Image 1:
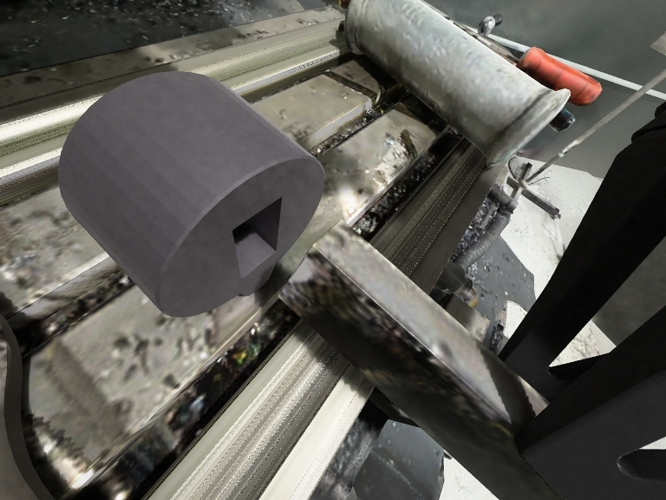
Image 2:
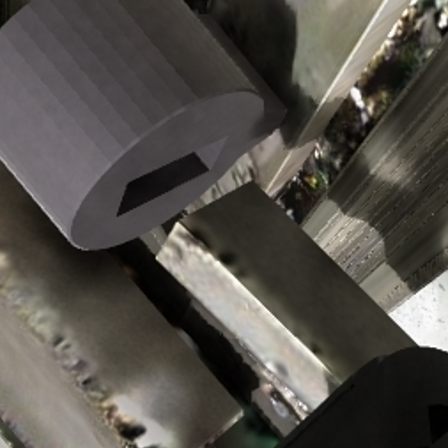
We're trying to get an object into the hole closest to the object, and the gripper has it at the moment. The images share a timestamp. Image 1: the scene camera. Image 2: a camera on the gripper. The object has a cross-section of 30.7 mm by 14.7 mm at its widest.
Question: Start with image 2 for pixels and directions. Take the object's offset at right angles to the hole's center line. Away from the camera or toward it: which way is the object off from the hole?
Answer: toward
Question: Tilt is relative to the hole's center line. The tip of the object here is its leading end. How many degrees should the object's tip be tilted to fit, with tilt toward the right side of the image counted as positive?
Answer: 6°
